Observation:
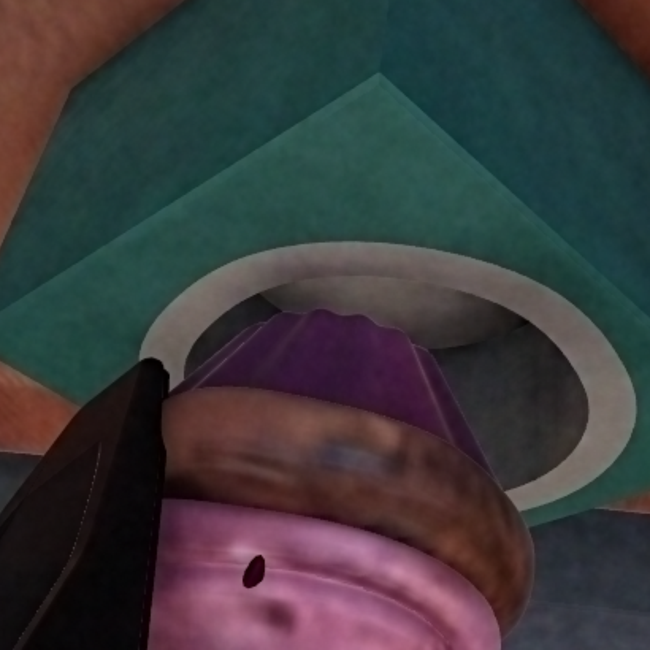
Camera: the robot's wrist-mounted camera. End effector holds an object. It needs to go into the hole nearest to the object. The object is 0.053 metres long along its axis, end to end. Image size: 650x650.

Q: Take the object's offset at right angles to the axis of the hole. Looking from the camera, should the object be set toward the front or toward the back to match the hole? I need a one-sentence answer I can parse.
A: It should be set toward the back.
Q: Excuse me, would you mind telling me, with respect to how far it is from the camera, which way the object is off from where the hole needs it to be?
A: Too near the camera
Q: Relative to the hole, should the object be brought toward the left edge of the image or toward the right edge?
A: It should be brought toward the right edge.
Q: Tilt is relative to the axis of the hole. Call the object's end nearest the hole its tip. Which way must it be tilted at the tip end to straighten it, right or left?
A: left
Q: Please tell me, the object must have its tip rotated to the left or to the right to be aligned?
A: To the left.
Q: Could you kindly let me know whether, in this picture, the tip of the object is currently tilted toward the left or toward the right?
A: The tip is tilted toward the right.
